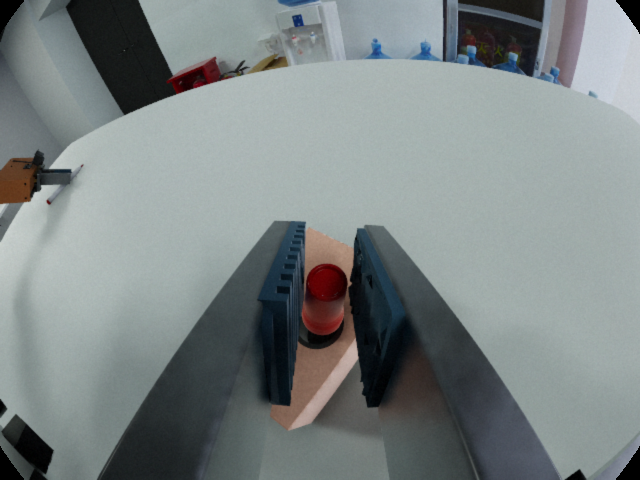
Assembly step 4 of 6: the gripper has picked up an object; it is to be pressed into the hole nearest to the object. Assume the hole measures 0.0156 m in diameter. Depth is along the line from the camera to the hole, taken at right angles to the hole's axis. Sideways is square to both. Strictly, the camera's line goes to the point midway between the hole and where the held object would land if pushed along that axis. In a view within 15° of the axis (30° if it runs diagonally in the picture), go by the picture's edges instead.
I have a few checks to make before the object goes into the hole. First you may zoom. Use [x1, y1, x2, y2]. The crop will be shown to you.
[250, 220, 400, 370]
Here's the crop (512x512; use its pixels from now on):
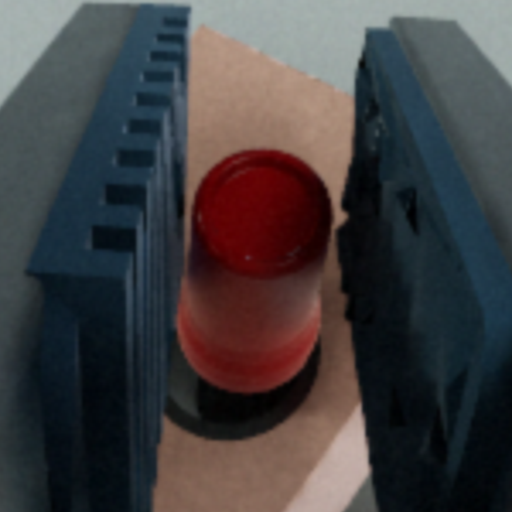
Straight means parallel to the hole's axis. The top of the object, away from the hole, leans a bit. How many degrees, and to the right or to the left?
9° to the right
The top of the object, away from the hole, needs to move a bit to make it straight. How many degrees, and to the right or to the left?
9° to the left
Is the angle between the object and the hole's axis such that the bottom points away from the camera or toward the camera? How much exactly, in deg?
away, 9 deg
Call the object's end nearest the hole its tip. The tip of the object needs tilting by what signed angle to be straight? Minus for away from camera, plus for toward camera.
+9°
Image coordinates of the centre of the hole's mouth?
(230, 353)
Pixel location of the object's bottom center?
(246, 327)
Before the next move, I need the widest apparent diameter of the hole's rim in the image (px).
147 px
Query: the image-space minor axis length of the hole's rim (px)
136 px
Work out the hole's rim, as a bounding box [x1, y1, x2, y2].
[158, 285, 303, 424]
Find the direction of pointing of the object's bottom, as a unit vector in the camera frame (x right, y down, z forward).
[-0.03, 0.52, 0.85]
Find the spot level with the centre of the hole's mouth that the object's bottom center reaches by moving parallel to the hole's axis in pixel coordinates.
(251, 335)
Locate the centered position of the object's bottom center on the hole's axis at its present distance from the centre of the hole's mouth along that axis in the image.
(224, 345)
